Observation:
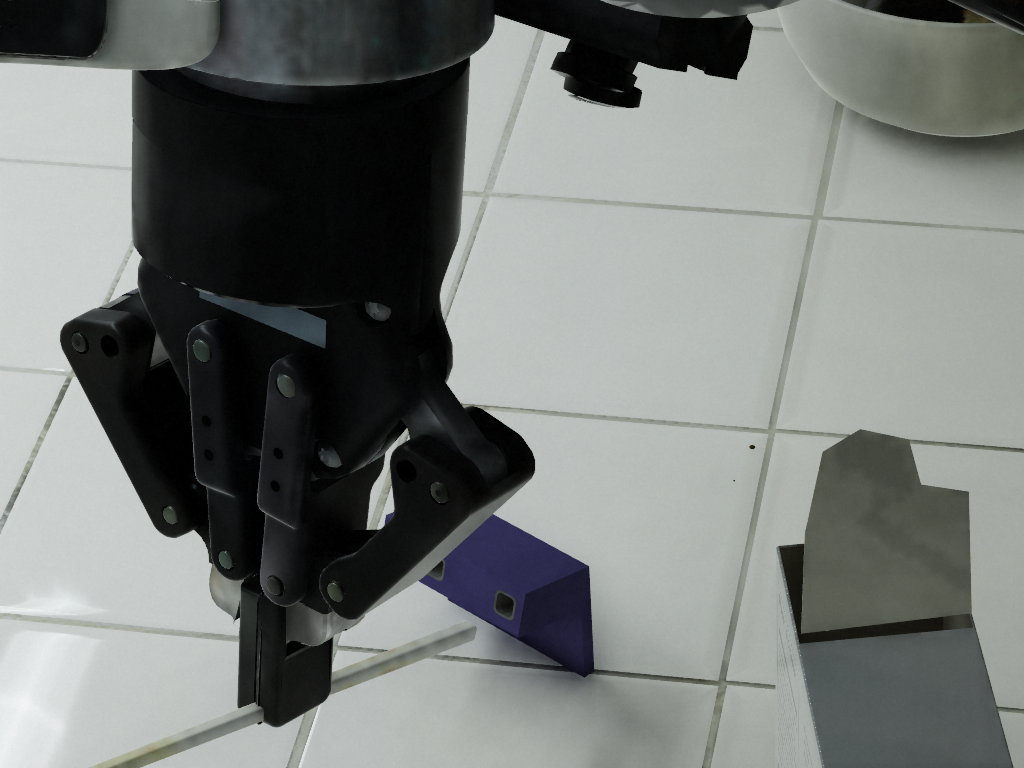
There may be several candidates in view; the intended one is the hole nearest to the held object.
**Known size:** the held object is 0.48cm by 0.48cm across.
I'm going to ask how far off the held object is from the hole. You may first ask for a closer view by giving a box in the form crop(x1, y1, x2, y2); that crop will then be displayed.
crop(400, 540, 560, 700)
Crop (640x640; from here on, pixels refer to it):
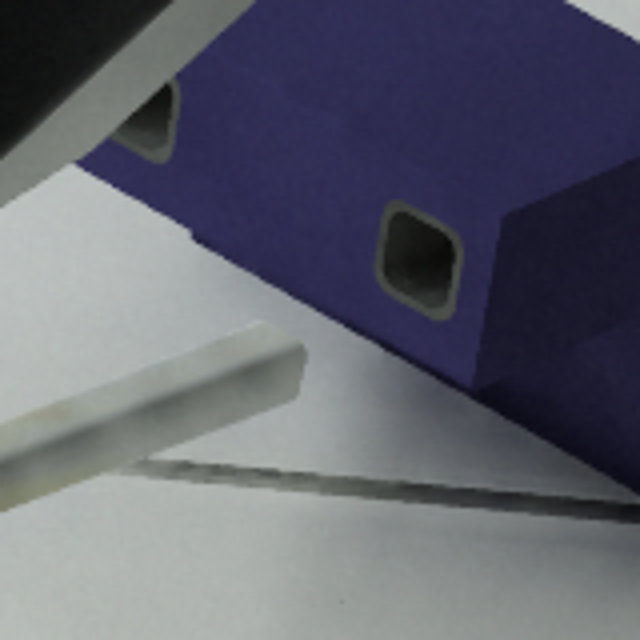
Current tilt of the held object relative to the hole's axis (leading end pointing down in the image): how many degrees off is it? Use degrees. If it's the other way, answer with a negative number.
2
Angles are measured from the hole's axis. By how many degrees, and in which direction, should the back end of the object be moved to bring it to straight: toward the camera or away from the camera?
7°, away from the camera
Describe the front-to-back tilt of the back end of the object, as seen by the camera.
Leaning toward the camera
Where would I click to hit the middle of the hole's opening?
(418, 260)
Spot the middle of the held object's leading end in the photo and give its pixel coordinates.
(274, 361)
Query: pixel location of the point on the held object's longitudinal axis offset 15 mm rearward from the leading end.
(140, 413)
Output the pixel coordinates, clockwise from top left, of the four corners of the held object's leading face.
(253, 315), (310, 344), (295, 408), (238, 379)
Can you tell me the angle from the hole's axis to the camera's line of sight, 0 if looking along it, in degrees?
45
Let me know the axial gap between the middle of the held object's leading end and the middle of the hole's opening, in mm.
16.2
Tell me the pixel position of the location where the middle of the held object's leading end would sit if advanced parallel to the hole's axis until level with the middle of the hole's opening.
(432, 292)
